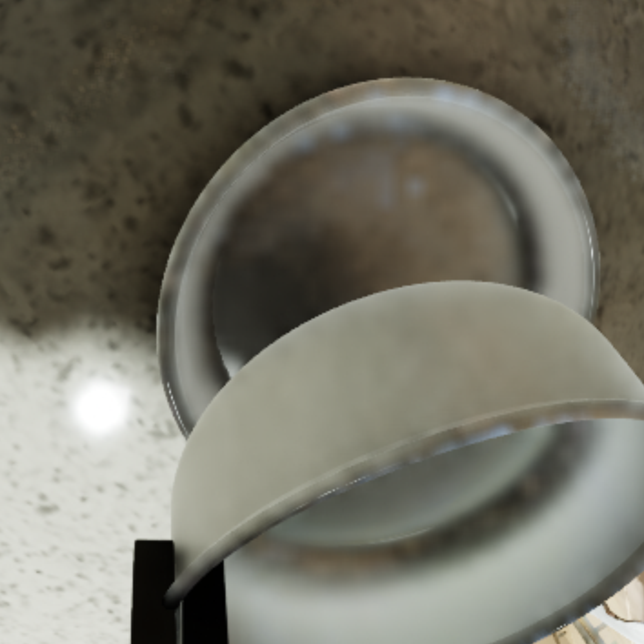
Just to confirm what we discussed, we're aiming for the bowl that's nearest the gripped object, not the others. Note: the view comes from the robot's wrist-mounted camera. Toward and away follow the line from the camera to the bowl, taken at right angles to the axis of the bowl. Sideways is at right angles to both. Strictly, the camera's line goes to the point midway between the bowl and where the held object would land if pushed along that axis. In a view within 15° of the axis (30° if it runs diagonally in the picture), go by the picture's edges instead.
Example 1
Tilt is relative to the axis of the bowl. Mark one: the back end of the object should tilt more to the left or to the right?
right
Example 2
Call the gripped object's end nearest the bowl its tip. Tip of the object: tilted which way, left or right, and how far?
12° to the right
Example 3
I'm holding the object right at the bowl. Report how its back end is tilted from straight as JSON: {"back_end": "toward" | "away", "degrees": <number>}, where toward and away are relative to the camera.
{"back_end": "away", "degrees": 11}
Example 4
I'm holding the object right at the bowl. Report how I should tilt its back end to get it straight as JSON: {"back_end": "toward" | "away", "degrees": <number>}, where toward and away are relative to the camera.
{"back_end": "toward", "degrees": 11}
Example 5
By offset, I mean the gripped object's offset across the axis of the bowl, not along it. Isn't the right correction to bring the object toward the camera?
Yes
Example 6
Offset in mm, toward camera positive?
-1 mm
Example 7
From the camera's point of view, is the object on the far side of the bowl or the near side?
The far side
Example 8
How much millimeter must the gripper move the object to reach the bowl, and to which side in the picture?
20 mm to the right
